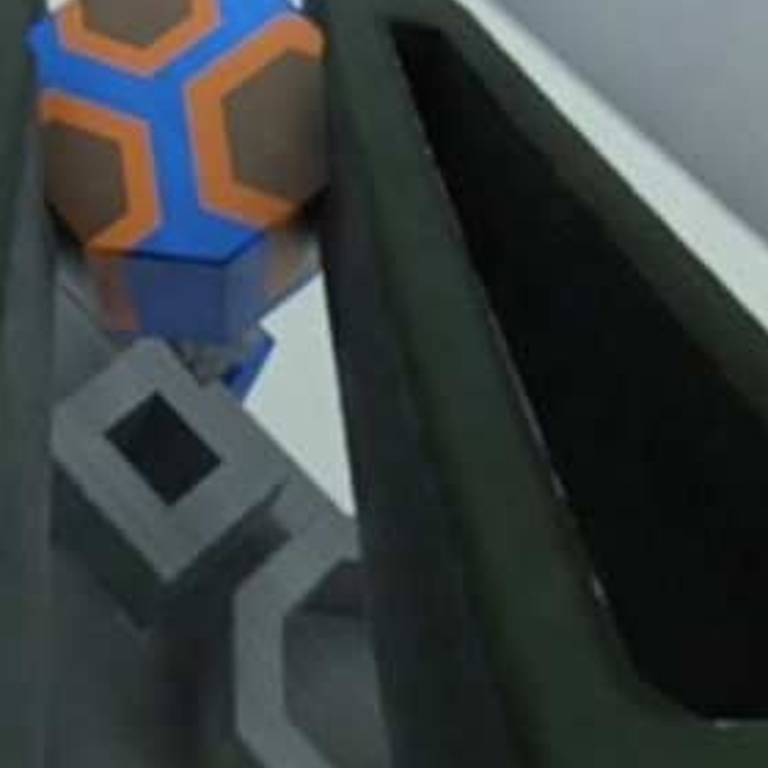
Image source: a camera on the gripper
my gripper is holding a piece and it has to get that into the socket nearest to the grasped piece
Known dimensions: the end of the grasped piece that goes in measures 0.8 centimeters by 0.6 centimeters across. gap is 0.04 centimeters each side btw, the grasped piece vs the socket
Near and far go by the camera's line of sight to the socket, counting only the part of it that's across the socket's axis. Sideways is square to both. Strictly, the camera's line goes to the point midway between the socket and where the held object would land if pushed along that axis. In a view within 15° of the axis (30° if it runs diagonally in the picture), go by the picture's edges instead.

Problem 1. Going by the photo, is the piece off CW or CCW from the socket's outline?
It's off 5° CW.

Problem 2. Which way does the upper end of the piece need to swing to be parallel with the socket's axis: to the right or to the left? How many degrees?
right, 7 deg

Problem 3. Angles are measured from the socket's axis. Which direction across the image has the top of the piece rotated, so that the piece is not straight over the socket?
Left

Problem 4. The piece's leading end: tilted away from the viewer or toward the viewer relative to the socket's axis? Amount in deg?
away, 19 deg

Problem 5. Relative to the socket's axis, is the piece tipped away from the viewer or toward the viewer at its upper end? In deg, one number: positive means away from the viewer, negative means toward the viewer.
-19

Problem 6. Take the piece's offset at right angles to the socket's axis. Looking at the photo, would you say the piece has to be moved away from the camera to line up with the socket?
Yes

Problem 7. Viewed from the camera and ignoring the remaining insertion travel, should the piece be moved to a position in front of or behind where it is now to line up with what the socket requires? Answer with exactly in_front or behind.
behind

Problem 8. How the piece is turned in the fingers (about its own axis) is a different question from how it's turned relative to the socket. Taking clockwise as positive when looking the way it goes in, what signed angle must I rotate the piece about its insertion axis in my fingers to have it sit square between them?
35°

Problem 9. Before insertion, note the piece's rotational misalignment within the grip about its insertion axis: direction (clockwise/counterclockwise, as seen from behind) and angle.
Counterclockwise, 35°
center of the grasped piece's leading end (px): [200, 325]
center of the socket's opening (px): [163, 447]
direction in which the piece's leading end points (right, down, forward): [0.03, 0.39, 0.92]
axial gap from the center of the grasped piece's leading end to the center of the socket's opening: 22.1 mm
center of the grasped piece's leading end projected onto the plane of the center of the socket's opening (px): [143, 448]
